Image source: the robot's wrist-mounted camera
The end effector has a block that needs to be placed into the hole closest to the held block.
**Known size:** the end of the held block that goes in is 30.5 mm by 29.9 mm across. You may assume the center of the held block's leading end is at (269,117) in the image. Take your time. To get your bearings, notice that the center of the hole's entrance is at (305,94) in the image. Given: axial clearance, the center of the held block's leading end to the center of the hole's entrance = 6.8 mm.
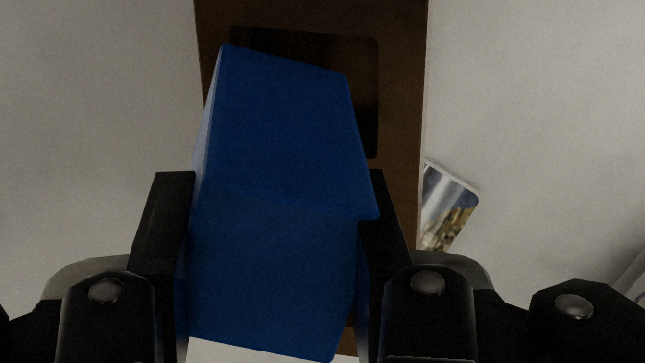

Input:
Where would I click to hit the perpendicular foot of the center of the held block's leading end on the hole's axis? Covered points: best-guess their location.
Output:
(300,111)
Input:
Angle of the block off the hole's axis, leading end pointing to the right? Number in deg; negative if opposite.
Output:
-9
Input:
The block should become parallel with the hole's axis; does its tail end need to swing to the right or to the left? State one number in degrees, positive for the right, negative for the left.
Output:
-9
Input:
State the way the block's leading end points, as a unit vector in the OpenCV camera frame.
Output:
[-0.04, -0.33, 0.94]
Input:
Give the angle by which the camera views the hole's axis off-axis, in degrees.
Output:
36°
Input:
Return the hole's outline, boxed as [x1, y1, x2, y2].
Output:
[229, 25, 380, 160]
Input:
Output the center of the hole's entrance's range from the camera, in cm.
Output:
20.3 cm
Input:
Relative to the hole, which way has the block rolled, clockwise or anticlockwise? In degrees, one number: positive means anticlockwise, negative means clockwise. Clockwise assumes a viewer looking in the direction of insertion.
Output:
-16
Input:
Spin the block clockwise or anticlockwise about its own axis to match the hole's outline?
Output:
Anticlockwise
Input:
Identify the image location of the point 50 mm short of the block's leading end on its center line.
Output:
(269,240)
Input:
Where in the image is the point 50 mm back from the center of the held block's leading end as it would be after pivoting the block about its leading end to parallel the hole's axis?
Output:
(210,281)
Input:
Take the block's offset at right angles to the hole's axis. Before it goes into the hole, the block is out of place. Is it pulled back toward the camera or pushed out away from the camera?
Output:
Pushed out
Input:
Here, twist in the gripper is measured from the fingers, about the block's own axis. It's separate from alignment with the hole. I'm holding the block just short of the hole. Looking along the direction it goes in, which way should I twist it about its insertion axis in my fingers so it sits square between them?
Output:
Counterclockwise
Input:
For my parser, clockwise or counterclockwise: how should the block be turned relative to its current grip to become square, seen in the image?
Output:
counterclockwise
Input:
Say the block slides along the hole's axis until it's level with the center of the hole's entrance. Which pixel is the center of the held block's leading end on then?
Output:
(275,100)
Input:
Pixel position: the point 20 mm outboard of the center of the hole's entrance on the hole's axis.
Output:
(288,147)
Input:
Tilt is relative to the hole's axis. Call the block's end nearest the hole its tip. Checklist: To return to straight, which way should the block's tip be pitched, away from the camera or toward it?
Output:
The tip should be pitched 14° toward the camera.
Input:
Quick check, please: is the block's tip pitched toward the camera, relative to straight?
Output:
No
